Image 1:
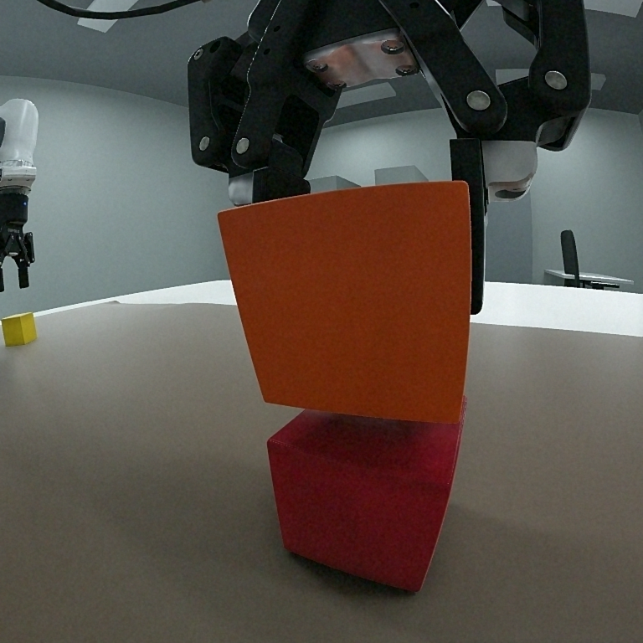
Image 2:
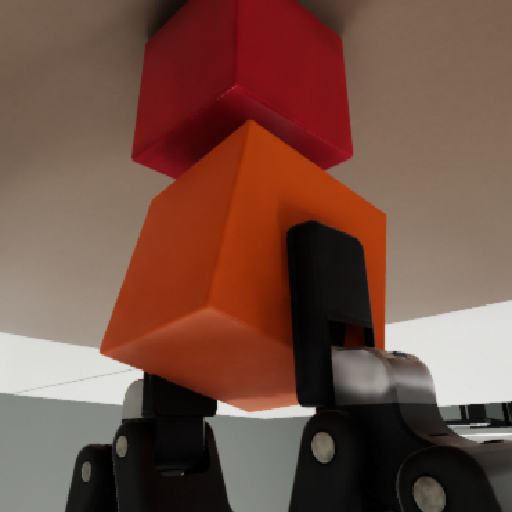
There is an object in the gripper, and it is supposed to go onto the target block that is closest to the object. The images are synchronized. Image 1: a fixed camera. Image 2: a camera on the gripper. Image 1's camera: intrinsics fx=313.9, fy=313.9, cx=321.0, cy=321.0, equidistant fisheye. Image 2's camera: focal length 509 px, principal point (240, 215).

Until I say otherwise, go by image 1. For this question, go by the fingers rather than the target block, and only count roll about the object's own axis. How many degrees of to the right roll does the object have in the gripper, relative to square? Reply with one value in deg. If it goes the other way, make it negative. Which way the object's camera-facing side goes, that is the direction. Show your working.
Across its leading end, its midline runs from (300, 356) to (459, 365)
Square in the fingers, that would run from (305, 351) to (458, 372)
So it's rolled about 8° to the right
Answer: 8
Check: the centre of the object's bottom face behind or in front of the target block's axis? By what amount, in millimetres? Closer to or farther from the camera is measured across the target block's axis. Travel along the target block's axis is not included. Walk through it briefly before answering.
Image 1: leading end at (375, 361), target block at (380, 417)
Image 2: leading end at (264, 206), target block at (241, 160)
Let g be the gap along the axis, d the offset away from image 1's camera, and s the offset to the right in image 1
s ≈ -2.0 mm
In image 1 it looks 16.2 mm out along the axis: 0.87 g + 0.49 d + 0.01 s = 16.2
In image 2 it looks 6.7 mm across the axis (right is positive): 0.91 d - 0.42 s = 6.7
Solving: g = 15.0 mm, d = 6.4 mm
Answer: 6.4 mm behind
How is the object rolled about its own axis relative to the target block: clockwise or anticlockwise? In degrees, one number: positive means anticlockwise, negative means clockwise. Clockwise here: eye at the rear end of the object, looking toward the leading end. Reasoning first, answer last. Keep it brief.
Across its leading end, its midline runs from (300, 356) to (459, 365)
Matched to the target block, that would run from (304, 353) to (459, 370)
So it's rolled about 6° anticlockwise
Answer: 6
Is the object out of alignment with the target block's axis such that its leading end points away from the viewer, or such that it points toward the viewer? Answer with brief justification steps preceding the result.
If it were straight, the object would be seen about 71° from end-on
It's seen about 58° from end-on
Its rear end leans 71 - 58 = 13° toward the viewer, so its leading end points away from the viewer
Answer: Away
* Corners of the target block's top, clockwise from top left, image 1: (262, 439), (340, 377), (468, 393), (453, 485)
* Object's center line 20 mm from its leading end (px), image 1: (370, 298)
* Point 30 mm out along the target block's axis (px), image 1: (383, 315)
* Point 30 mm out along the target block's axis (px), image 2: (240, 252)
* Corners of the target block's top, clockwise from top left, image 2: (128, 162), (234, 83), (356, 158), (245, 211)
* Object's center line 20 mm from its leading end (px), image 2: (252, 265)
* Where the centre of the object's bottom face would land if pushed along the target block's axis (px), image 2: (263, 162)
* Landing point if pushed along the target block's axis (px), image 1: (374, 406)
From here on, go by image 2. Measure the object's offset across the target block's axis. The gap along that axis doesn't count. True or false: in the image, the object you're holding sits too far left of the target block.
False
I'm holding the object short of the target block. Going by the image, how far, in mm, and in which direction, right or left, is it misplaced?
6.7 mm, right
